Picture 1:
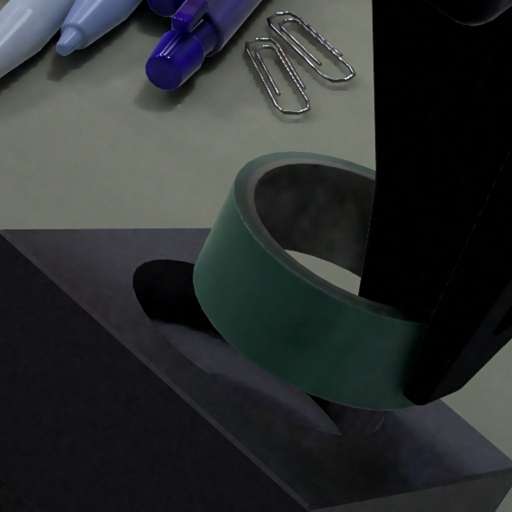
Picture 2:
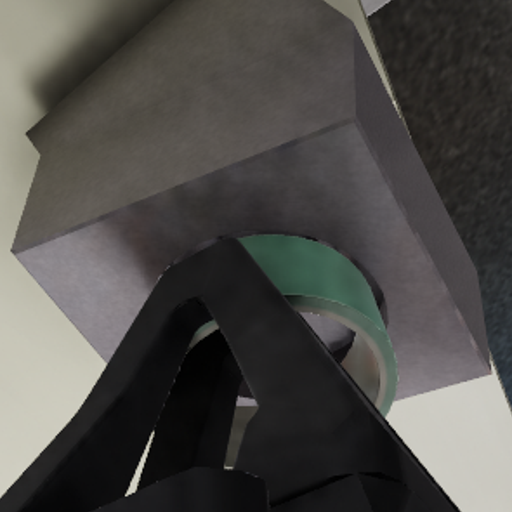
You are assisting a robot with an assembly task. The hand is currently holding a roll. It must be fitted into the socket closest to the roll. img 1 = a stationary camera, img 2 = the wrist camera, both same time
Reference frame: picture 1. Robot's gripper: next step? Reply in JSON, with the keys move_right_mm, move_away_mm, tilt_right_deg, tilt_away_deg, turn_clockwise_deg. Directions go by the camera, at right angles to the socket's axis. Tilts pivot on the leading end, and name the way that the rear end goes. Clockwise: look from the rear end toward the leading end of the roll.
{"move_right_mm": -6.0, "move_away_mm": 5.6, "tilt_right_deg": 5, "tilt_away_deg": 11, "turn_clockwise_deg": 0}
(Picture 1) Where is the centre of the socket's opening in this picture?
[259, 345]
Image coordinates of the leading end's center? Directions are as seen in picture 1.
[321, 320]
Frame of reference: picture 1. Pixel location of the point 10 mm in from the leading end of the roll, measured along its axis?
[346, 270]
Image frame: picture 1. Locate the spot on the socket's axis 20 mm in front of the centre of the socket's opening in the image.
[323, 243]
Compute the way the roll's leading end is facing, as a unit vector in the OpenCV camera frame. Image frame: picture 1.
[-0.39, 0.80, 0.45]
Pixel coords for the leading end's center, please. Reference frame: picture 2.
[258, 331]
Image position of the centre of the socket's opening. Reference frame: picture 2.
[267, 321]
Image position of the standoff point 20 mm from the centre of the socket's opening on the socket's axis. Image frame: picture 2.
[263, 400]
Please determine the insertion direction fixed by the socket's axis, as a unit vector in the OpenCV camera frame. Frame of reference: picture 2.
[0.08, -0.70, 0.71]
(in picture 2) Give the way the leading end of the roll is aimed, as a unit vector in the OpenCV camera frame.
[-0.11, -0.62, 0.78]
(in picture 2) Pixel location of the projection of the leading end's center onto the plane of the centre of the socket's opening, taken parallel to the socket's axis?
[261, 290]
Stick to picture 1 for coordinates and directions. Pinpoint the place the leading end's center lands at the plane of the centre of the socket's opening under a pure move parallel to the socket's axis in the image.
[285, 376]
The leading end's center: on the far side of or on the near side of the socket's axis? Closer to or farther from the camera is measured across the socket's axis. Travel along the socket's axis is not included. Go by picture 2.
near side
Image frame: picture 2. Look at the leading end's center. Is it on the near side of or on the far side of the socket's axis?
near side
